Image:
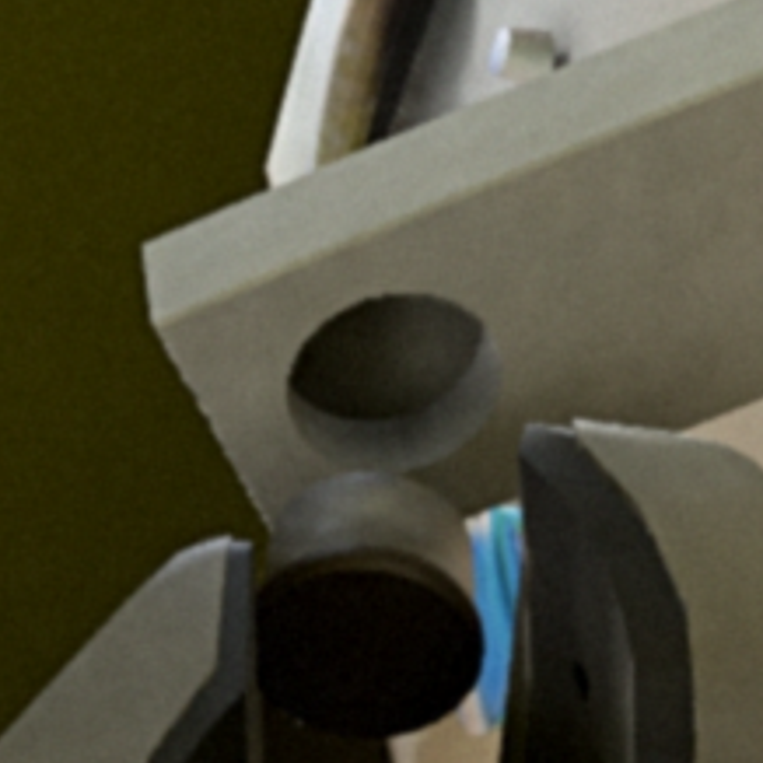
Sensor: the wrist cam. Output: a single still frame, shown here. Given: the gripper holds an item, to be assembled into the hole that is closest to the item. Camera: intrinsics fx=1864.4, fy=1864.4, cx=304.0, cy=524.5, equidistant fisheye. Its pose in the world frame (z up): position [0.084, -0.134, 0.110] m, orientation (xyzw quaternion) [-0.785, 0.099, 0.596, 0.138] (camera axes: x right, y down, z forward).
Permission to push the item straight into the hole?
No. Swing the item's back end 11° right and 4° to the far side, pivoting on its leading end. Move the item 5.0 mm right and 7.8 mm to the near side. Then slide it straight in.

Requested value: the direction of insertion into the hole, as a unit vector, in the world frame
[-0.53, 0.85, 0.00]

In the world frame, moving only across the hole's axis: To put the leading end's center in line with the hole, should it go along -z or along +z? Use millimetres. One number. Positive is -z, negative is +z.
0.8

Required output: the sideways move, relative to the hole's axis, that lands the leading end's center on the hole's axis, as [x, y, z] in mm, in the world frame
[7.8, 4.9, -0.8]
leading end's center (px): (370, 555)
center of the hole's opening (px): (395, 385)
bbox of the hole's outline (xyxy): [286, 293, 501, 472]
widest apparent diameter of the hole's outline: 219 px
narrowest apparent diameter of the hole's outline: 176 px
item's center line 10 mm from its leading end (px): (363, 647)
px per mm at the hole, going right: 13.8
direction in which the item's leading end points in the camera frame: [0.07, -0.61, 0.79]
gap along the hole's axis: 8.4 mm
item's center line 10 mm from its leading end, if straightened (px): (394, 649)
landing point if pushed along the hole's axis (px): (352, 483)
